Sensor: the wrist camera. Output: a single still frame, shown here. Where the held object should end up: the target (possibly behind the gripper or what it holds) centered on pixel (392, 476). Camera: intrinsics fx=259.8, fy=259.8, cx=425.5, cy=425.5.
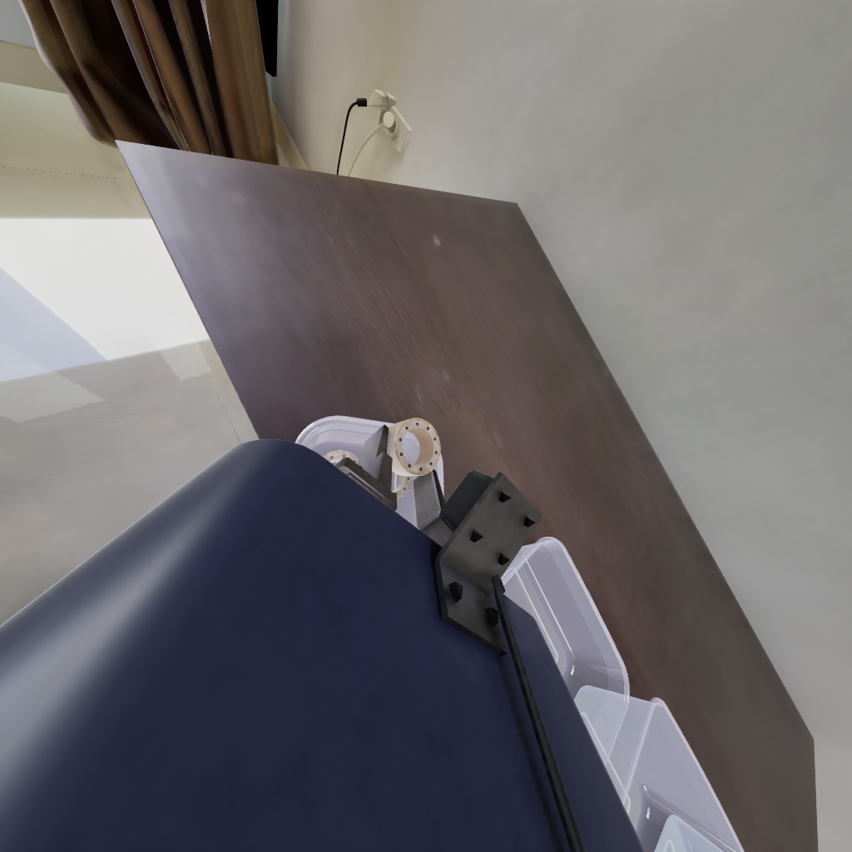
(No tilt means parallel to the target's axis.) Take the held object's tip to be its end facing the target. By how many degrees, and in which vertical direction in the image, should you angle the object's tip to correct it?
9° down
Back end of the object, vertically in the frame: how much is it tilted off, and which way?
9°, down
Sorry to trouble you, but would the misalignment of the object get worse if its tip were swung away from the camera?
No
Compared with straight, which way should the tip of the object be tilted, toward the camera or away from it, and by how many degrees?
Away from the camera, 7°
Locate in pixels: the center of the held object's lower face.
(405, 448)
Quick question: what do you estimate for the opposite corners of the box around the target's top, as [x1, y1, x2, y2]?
[370, 453, 413, 500]
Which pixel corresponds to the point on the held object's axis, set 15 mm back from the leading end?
(416, 446)
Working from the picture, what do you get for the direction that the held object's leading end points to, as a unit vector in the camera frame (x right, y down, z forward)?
[-0.61, 0.16, 0.78]
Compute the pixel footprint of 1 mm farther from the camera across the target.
1.1
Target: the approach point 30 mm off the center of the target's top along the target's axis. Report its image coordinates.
(405, 472)
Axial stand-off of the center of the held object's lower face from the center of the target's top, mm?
45 mm
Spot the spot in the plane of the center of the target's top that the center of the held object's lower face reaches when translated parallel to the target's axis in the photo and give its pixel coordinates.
(385, 458)
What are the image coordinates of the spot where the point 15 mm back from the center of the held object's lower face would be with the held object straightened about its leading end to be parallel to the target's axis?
(413, 444)
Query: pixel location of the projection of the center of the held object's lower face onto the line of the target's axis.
(413, 469)
